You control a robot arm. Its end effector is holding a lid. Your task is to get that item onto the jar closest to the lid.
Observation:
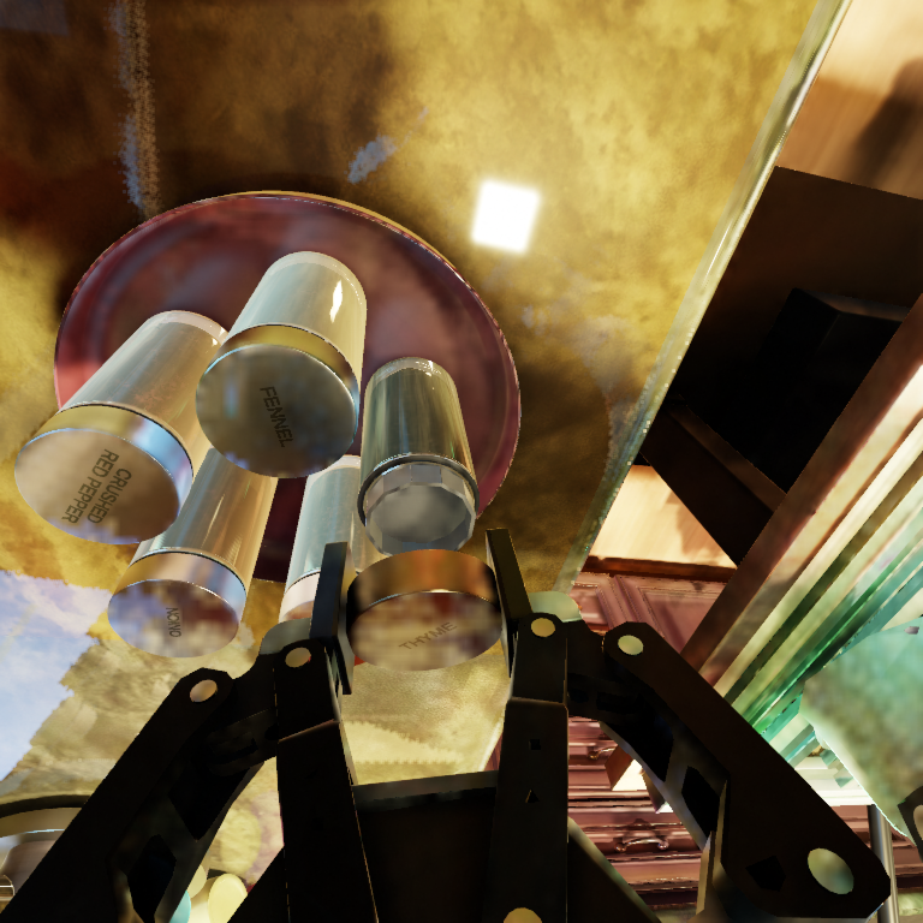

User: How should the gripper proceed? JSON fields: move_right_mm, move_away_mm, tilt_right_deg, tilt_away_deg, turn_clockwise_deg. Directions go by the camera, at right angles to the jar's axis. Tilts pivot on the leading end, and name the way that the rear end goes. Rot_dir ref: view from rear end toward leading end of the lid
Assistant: {"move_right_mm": 0.6, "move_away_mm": 2.4, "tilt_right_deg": -1, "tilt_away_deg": -9, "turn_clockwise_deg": 0}

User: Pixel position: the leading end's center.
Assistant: (423, 594)

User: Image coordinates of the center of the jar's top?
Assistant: (420, 525)

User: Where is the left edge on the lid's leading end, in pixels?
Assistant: (347, 602)

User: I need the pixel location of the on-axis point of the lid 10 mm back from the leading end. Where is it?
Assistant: (426, 626)

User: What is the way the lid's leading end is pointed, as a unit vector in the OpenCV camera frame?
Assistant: [-0.12, -0.70, 0.71]

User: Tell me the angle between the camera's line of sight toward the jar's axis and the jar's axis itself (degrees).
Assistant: 42

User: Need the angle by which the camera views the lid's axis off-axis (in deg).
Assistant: 58

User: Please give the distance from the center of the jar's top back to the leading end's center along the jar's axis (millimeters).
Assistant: 32.2

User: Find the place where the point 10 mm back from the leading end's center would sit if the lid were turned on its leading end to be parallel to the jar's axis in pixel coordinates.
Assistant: (425, 623)

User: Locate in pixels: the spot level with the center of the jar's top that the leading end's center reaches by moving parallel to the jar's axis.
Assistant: (418, 519)

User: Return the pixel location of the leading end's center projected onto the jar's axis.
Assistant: (426, 599)
